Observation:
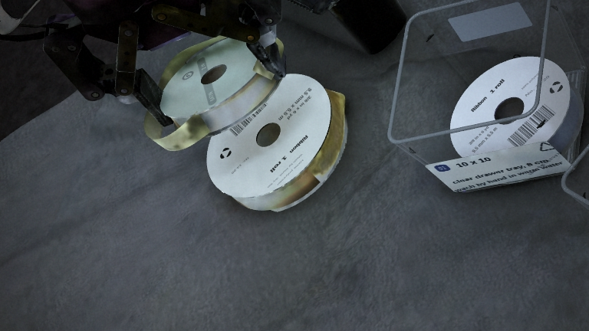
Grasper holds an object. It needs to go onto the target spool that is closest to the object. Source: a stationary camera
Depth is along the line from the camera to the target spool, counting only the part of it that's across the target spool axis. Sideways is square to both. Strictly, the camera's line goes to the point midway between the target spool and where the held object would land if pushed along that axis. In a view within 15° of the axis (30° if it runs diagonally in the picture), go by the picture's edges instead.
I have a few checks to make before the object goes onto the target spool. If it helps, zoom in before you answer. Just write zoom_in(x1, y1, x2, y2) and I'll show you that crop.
zoom_in(120, 10, 360, 250)
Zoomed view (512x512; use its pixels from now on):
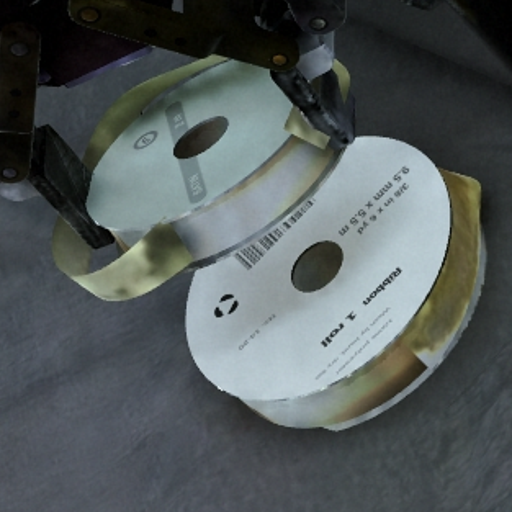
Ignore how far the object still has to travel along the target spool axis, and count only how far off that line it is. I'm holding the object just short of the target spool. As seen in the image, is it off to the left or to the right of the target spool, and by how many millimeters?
To the left, 1 mm
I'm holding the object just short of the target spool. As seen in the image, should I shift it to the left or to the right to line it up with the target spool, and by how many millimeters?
To the right, 1 mm
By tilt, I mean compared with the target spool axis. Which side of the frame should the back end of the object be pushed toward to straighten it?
Left
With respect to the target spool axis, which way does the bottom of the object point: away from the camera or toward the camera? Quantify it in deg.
Toward, 13°
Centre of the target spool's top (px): (315, 266)
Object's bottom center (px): (233, 186)
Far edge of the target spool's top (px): (245, 194)
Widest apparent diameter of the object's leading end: 270 px
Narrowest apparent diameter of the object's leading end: 115 px
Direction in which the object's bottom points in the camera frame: [0.50, 0.73, 0.47]
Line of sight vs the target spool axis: 50°
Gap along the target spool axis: 46 mm
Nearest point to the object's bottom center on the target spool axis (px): (235, 183)
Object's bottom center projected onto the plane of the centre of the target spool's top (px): (313, 268)
